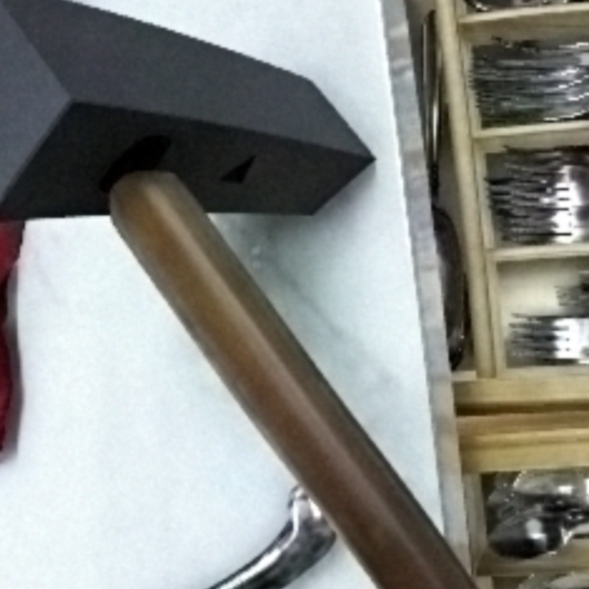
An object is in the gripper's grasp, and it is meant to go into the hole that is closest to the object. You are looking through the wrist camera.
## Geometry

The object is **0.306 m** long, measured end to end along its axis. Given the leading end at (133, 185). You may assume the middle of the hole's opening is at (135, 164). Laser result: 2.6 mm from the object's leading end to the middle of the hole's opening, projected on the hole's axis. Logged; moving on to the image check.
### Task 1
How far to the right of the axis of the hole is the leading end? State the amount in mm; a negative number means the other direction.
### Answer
-2.8
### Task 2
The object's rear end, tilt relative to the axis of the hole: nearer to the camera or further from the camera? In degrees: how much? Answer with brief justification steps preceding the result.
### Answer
If it were straight, the object would be seen about 63° from end-on
It's seen about 64° from end-on
Its rear end leans 64 - 63 = 1° further from the camera, so its leading end points nearer to the camera
Answer: Further, 1°
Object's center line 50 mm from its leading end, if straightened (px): (266, 368)
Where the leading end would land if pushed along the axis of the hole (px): (127, 177)
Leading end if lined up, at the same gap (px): (141, 172)
